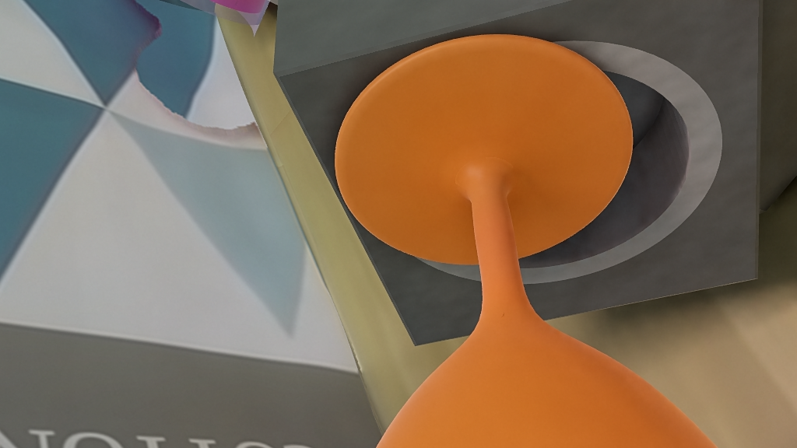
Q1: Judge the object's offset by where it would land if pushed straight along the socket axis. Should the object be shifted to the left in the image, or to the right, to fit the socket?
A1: It should be shifted to the right.
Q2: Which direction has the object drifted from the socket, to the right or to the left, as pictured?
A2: It has drifted to the left.
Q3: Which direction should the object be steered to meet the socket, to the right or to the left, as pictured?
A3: It should be steered to the right.
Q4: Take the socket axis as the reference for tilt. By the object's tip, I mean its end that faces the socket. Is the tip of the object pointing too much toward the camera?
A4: No
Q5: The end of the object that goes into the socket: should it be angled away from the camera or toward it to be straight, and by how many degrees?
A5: Toward the camera, 5°
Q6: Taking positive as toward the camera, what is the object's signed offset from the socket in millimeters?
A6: +16 mm
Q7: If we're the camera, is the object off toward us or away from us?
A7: toward us
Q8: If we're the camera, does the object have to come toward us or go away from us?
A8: away from us
